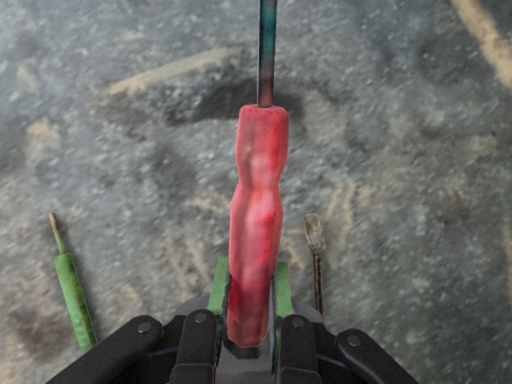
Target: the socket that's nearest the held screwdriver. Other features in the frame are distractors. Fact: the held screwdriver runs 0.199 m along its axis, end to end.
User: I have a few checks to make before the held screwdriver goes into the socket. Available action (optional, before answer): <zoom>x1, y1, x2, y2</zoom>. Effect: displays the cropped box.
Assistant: <zoom>120, 114, 390, 384</zoom>
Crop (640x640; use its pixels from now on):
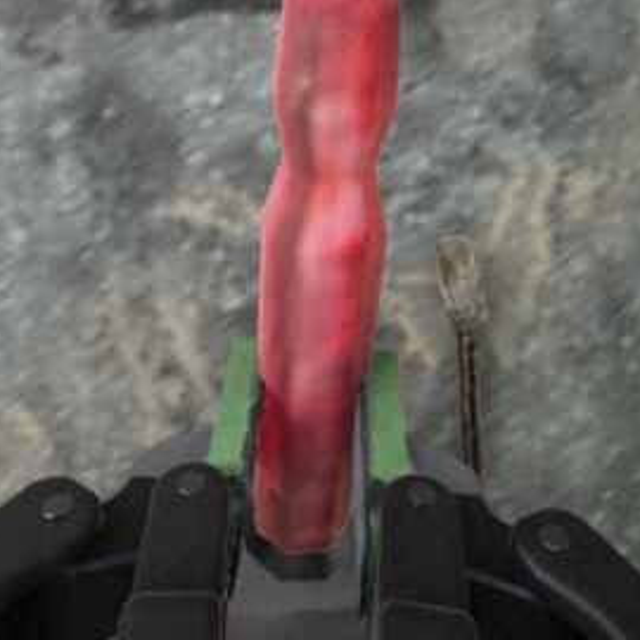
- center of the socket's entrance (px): [297, 527]
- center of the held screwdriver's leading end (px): [301, 515]
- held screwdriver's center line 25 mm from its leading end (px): [306, 439]
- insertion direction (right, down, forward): [-0.19, 0.85, 0.49]
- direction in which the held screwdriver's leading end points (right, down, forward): [-0.06, 0.90, 0.44]
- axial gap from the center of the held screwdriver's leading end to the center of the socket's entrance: 20.2 mm
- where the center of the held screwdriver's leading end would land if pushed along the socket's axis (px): [287, 563]
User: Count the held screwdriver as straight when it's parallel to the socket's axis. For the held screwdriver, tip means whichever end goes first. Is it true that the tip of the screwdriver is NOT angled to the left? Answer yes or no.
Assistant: yes
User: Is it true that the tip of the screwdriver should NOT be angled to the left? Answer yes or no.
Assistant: no
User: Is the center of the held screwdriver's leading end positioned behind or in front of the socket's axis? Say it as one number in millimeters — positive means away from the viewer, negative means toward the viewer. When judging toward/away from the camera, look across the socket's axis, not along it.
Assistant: -10.3
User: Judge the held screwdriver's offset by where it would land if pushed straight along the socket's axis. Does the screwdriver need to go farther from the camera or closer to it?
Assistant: Farther from the camera, by 10.3 mm.
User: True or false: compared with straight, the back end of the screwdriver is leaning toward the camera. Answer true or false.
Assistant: false
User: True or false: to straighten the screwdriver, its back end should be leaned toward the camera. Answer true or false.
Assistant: true
